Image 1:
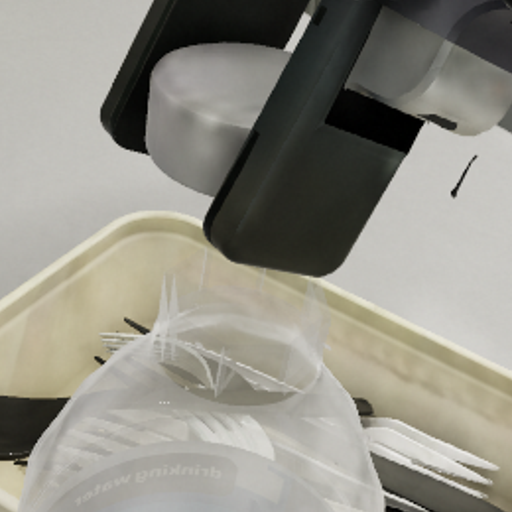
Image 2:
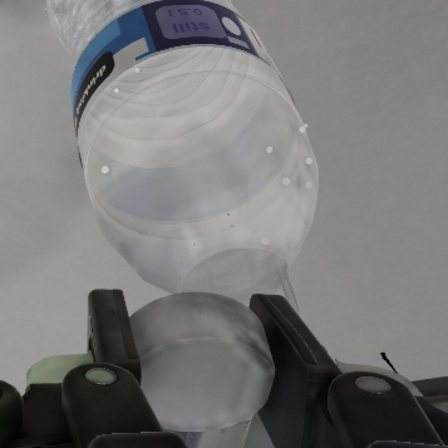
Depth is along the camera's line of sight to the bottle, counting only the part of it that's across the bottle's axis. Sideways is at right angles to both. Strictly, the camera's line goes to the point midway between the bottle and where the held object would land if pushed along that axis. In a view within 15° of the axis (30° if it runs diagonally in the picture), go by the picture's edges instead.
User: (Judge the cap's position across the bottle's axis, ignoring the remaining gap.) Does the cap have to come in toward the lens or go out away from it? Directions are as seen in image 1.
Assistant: in
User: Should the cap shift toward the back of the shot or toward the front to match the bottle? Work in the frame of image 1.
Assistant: Toward the front
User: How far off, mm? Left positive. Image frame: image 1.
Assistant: 3.9 mm
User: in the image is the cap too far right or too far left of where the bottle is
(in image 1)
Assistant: too far left
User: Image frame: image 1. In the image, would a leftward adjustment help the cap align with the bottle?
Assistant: No
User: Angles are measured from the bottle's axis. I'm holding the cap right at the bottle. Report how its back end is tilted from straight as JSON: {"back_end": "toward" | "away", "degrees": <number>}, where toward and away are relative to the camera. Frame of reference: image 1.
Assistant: {"back_end": "away", "degrees": 3}
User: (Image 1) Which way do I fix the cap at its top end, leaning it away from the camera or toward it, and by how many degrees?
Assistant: Toward the camera, 3°
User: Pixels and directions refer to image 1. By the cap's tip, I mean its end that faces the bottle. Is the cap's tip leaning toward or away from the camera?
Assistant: It's leaning toward the camera.
